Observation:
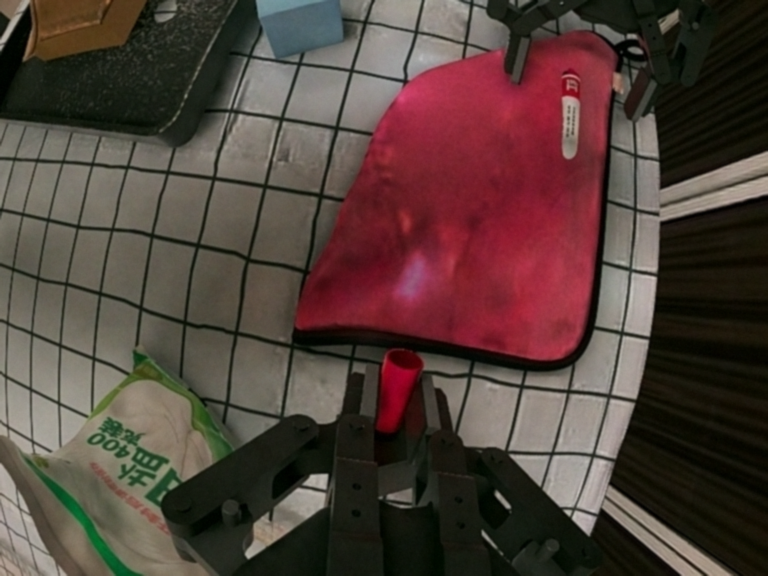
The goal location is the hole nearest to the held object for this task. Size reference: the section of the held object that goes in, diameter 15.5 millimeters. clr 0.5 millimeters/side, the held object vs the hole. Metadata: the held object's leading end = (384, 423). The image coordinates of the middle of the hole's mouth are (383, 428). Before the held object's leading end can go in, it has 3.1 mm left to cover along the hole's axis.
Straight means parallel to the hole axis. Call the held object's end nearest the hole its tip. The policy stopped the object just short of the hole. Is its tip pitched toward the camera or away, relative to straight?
Its tip is pitched toward the camera.
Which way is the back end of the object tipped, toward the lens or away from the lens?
Away from the lens
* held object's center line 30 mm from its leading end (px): (401, 372)
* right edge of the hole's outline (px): (400, 433)
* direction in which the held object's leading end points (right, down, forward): [-0.23, 0.90, 0.36]
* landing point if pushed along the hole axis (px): (383, 428)
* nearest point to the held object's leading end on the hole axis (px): (385, 424)
